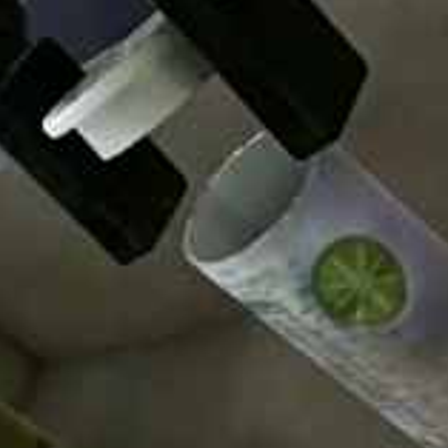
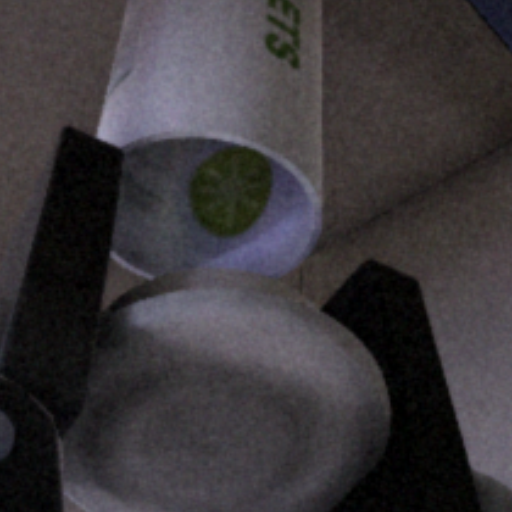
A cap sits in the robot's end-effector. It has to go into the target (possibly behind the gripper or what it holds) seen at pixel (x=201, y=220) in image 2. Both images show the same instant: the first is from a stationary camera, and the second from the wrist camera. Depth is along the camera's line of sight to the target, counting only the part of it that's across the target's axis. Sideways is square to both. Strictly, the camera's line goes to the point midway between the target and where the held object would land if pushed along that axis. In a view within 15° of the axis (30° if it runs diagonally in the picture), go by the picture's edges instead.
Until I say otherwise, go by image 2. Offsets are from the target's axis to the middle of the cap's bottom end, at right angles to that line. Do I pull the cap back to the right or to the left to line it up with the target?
left

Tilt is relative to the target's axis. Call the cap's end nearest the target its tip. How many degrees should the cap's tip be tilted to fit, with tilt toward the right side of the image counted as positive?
5°

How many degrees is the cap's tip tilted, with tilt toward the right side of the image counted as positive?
-5°

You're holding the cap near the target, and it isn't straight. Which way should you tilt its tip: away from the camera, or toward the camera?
toward

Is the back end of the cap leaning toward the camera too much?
Yes
